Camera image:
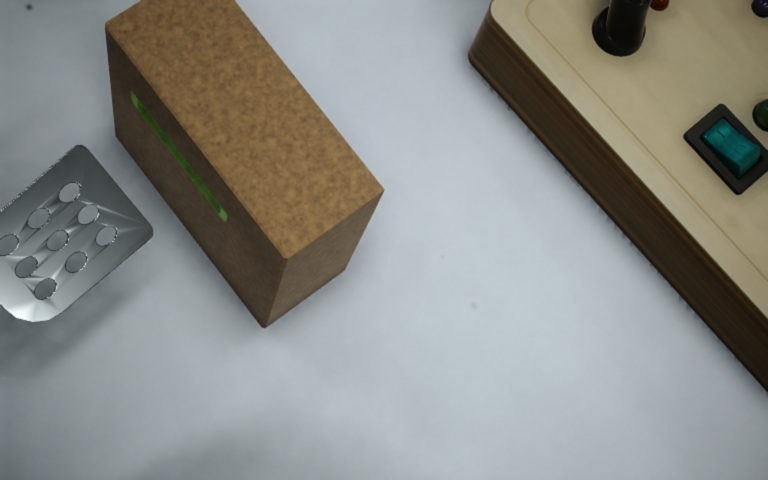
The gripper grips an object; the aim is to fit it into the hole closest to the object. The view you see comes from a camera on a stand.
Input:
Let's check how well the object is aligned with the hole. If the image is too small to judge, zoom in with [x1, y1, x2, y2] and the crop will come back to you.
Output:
[0, 40, 350, 390]
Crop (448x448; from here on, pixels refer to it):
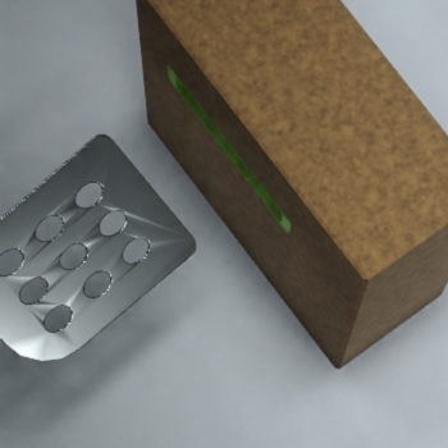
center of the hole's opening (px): [228, 149]
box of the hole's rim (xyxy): [175, 74, 282, 223]
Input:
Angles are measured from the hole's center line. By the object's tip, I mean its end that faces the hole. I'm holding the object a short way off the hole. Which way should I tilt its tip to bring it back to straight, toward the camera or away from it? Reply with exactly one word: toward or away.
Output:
toward
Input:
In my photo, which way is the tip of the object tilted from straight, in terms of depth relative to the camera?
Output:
Away from the camera
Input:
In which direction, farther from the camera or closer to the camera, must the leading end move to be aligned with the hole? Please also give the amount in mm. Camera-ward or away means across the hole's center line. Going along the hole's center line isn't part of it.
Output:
closer, 0.4 mm
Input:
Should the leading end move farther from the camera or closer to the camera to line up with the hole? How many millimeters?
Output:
closer, 0.4 mm
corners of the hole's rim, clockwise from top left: [175, 74], [282, 213], [281, 223], [175, 87]
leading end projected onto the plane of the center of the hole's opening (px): [223, 142]
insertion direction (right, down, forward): [0.77, -0.56, 0.29]
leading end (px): [153, 188]
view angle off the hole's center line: 78 deg
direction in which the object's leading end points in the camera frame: [0.66, -0.64, 0.39]
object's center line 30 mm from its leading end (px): [22, 299]
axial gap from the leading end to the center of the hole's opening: 15.0 mm
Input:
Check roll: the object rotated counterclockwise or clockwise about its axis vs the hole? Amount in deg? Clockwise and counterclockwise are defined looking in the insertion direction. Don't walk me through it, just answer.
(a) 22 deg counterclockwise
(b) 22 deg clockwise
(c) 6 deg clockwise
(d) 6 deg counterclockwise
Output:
b
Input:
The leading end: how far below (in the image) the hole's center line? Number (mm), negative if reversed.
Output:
-1.5
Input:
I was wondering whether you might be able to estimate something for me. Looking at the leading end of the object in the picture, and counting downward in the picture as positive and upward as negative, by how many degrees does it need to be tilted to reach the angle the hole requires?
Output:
+6°
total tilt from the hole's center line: 10 deg
